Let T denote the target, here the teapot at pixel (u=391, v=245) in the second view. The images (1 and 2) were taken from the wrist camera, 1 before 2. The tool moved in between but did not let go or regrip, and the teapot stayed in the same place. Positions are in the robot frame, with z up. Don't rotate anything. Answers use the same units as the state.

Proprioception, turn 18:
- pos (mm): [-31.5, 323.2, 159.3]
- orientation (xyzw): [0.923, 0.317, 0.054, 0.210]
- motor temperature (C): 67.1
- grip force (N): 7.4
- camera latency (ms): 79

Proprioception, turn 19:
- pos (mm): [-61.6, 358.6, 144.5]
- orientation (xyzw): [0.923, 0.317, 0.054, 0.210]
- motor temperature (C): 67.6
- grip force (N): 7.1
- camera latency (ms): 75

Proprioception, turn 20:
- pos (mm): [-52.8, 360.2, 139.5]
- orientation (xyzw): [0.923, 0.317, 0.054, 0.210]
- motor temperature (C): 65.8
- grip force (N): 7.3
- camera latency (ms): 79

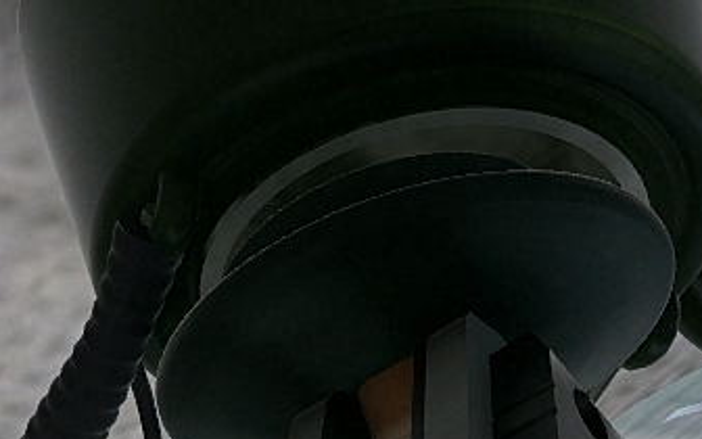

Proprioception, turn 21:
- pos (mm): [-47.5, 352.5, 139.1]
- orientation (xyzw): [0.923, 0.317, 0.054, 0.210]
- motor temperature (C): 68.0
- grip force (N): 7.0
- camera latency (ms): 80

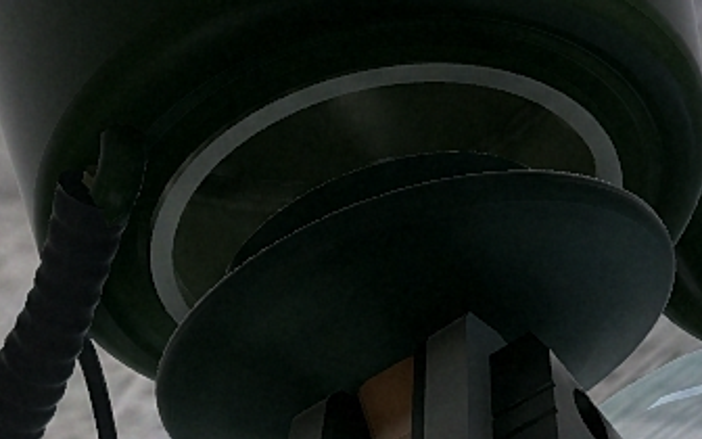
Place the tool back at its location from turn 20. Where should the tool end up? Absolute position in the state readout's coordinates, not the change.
[-52.8, 360.2, 139.5]

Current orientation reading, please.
[0.923, 0.317, 0.054, 0.210]

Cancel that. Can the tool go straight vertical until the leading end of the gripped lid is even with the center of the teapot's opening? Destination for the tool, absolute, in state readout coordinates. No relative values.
[-47.5, 352.5, 132.8]
